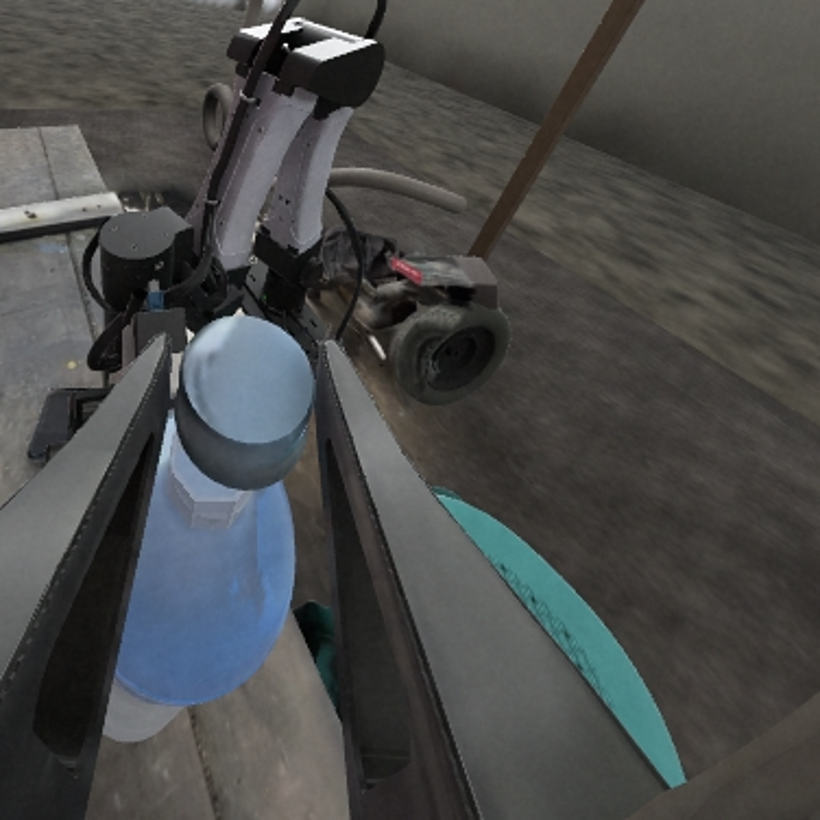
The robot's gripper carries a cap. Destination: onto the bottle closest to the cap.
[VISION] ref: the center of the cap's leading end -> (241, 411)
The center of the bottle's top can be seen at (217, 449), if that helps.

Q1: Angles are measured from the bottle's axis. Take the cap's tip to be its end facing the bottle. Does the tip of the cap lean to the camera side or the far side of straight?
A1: It leans to the far side, by 7.3°.
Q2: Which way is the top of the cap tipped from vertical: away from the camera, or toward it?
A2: toward
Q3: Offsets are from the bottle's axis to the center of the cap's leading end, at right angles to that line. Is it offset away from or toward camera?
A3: Toward
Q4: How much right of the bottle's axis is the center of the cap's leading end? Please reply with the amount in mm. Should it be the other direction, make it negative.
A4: 4
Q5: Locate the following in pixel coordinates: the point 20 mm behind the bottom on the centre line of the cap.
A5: (253, 371)
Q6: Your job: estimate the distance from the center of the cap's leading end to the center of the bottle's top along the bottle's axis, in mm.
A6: 30 mm
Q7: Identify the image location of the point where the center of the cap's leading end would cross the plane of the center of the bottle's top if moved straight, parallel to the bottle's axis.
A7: (224, 469)
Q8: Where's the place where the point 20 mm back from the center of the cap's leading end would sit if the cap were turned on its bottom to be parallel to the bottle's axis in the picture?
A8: (255, 361)
